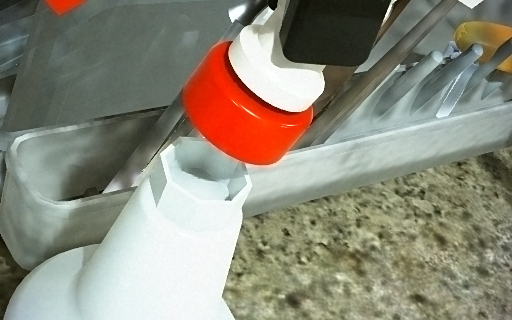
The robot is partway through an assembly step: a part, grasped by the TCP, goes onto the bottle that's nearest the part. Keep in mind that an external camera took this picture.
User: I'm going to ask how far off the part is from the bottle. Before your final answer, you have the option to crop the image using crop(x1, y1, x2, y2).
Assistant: crop(60, 20, 320, 280)
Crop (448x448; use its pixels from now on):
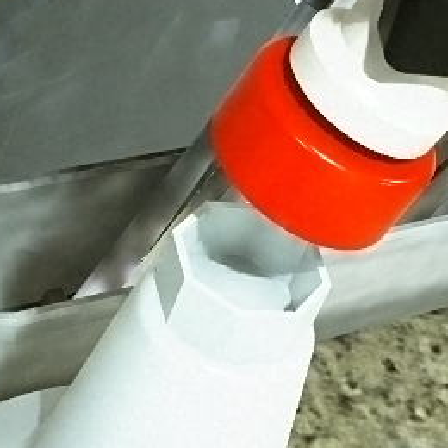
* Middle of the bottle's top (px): (252, 258)
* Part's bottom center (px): (302, 169)
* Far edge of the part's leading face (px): (323, 118)
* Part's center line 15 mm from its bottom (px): (353, 104)
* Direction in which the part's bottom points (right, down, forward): [-0.53, 0.64, 0.56]
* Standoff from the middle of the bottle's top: 20 mm
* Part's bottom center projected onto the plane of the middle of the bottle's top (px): (262, 257)
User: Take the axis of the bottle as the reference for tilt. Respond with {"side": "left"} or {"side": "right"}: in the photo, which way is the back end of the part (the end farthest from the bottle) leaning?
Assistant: {"side": "right"}
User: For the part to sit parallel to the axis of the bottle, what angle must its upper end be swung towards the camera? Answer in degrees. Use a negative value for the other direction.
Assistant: 5.3
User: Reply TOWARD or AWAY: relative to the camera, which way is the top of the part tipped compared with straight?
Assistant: AWAY
